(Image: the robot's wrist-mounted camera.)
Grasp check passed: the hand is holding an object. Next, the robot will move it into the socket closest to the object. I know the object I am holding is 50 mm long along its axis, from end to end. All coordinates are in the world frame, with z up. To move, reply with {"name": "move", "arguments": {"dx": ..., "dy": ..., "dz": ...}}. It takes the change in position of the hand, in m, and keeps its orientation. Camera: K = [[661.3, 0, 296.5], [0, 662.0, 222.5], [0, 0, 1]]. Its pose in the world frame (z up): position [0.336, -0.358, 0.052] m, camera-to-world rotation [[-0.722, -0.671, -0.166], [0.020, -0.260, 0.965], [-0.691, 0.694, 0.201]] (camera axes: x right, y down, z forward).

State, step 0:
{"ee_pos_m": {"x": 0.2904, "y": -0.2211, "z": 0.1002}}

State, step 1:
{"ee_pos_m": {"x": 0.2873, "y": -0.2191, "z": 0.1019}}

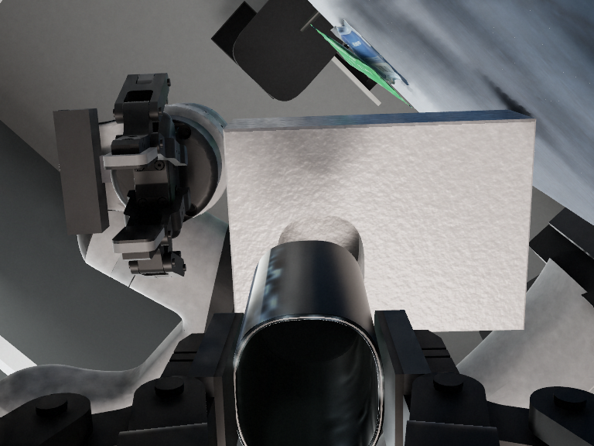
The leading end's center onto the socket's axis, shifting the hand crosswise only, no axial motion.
{"name": "move", "arguments": {"dx": -0.0100, "dy": 0.0000, "dz": 0.0042}}
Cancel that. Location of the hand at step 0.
{"x": 0.2904, "y": -0.2211, "z": 0.1002}
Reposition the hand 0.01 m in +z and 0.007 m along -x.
{"name": "move", "arguments": {"dx": -0.0070, "dy": 0.0000, "dz": 0.0100}}
